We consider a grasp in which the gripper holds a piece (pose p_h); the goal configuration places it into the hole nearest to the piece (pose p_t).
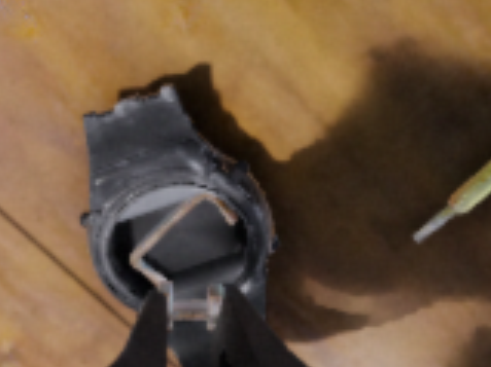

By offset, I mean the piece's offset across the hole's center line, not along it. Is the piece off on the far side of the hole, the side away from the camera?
No

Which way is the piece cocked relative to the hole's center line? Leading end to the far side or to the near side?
near side

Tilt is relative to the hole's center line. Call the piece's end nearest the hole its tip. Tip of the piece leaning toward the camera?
Yes
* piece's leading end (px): (190,300)
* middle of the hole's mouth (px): (180,250)
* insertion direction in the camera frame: [-0.06, -0.38, 0.92]
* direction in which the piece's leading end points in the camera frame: [-0.03, -0.58, 0.81]
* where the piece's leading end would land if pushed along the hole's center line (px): (189,233)
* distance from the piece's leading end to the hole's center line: 5.4 mm
